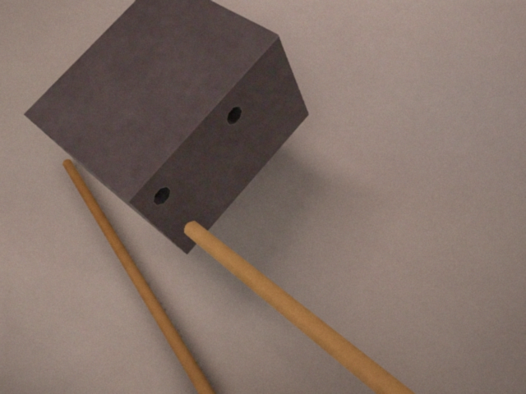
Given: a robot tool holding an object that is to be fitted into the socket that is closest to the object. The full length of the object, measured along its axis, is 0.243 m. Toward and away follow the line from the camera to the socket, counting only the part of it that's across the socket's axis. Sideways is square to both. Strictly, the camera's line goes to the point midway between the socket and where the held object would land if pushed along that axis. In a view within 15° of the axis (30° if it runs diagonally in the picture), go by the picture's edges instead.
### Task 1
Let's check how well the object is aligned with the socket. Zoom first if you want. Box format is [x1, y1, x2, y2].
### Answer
[90, 130, 260, 300]
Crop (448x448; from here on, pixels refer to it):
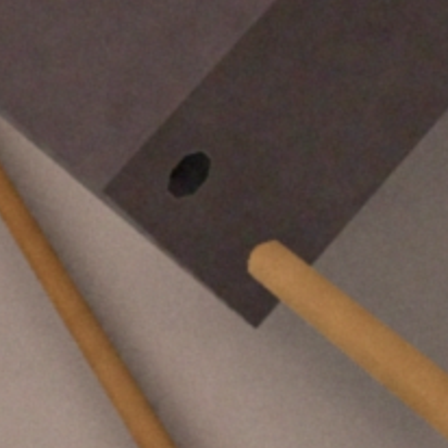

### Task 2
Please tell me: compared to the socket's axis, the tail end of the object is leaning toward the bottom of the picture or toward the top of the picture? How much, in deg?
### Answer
0°
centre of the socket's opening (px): (189, 175)
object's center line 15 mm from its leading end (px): (354, 331)
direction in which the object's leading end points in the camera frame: [-0.72, -0.51, 0.47]
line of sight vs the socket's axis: 53°
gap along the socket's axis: 13.4 mm
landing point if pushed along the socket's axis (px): (180, 190)
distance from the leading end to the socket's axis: 2.1 mm
